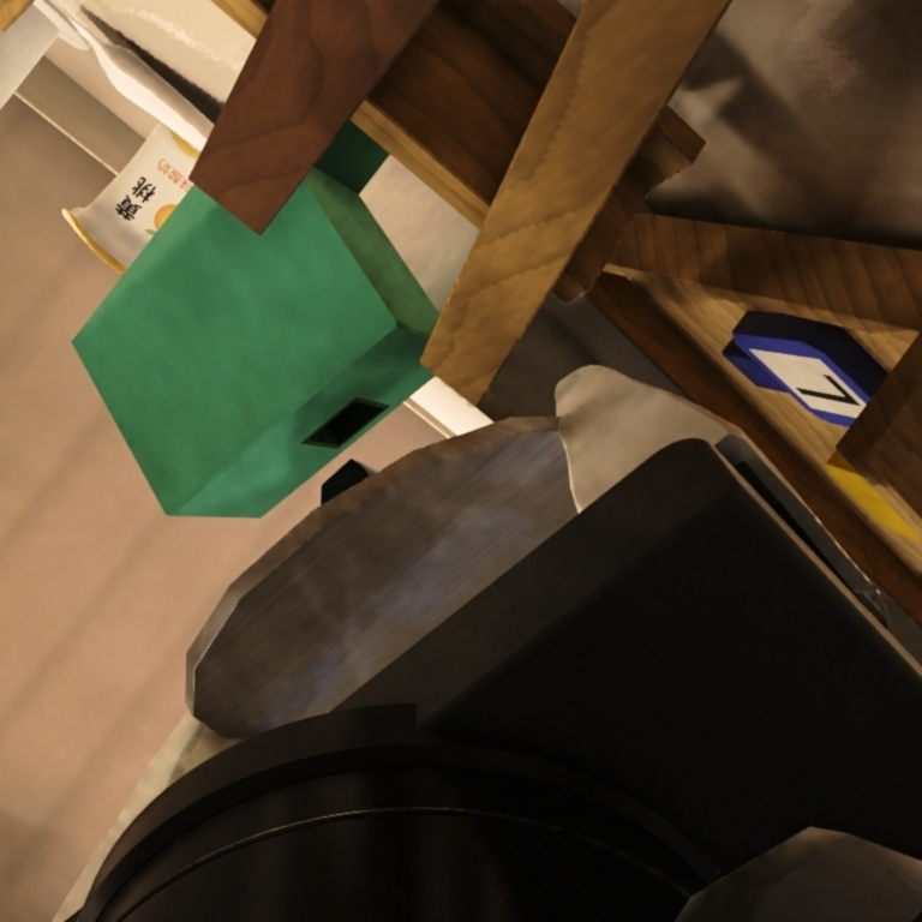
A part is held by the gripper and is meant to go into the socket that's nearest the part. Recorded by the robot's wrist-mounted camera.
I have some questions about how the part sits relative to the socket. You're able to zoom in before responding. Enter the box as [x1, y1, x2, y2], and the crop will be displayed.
[170, 380, 480, 690]
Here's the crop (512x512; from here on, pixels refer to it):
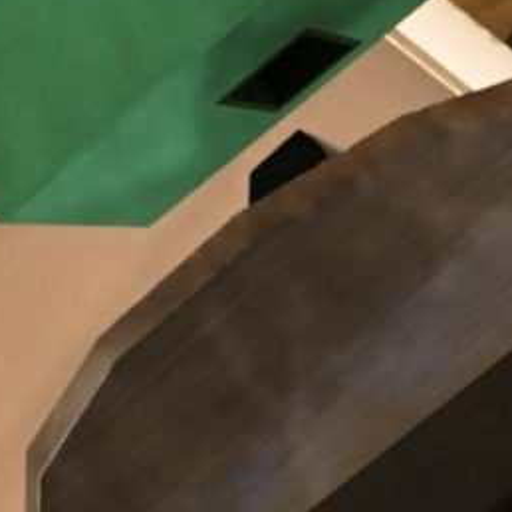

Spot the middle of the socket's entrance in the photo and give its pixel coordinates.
(291, 72)

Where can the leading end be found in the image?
(290, 157)

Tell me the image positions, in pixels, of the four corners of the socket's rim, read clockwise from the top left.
(226, 98), (304, 34), (353, 46), (278, 107)

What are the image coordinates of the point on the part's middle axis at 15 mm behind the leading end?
(361, 270)

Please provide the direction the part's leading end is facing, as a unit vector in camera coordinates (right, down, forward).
[-0.51, -0.73, 0.45]

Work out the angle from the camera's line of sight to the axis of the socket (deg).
69.1°

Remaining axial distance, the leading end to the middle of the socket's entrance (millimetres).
6.6 mm

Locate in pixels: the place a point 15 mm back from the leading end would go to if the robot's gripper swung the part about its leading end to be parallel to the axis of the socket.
(365, 279)

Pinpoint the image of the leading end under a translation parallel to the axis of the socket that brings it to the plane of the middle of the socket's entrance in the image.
(259, 105)

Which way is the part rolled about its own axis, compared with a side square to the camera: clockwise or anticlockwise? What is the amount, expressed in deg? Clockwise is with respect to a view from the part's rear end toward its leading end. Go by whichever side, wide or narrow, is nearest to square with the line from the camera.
Anticlockwise, 20.1°

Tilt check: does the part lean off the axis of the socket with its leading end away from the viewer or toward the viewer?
Away

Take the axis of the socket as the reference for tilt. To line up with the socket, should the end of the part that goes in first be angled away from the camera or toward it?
toward

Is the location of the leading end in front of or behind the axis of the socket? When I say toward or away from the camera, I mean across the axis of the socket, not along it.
Behind

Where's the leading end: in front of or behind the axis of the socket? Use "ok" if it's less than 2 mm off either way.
Behind

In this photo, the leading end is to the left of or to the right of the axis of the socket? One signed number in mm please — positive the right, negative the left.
-4.5

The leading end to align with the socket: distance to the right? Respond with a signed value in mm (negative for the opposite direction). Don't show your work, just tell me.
4.5
